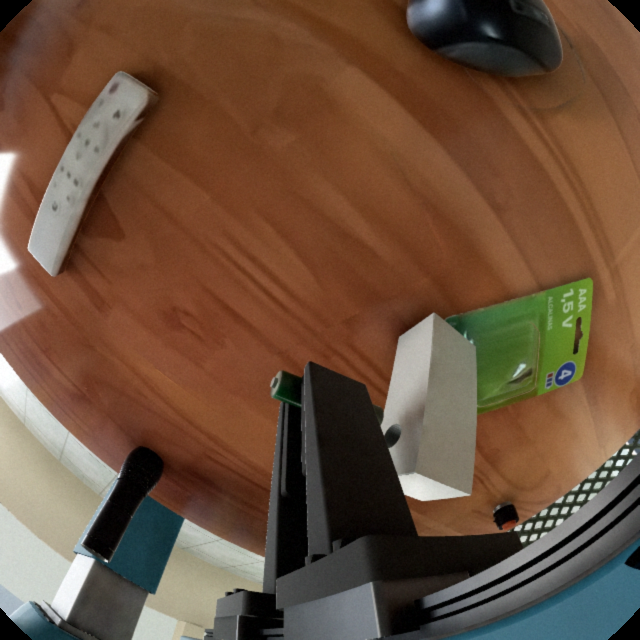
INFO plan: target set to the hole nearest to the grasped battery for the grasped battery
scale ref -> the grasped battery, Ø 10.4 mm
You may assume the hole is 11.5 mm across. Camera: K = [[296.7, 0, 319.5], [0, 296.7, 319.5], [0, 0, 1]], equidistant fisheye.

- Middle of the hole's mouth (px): (391,436)
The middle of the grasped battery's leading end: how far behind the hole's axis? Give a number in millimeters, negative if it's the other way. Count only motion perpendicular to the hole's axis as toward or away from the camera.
-3
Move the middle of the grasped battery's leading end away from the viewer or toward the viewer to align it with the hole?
Away
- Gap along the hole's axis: 13 mm
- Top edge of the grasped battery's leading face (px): (381,406)
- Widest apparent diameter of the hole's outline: 27 px
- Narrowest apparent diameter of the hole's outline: 15 px
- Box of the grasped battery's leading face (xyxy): [368, 406, 384, 431]
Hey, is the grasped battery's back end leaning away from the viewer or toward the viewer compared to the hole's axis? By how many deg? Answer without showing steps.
5° toward
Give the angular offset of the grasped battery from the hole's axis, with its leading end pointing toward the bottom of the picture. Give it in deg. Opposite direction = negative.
-9
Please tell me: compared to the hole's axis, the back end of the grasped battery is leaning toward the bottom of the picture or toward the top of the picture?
Down
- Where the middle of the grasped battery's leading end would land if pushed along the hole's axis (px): (399,431)
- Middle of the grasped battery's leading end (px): (376,419)
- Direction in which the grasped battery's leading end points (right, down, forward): [0.86, 0.41, 0.29]
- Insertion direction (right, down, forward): [0.82, 0.54, 0.18]
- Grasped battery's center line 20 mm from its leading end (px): (333,404)
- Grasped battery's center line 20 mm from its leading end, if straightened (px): (335,396)
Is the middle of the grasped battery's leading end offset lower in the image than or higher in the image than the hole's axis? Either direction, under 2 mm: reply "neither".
Higher
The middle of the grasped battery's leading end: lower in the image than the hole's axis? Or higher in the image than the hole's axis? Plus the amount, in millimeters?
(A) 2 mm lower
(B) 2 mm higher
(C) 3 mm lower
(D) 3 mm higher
D
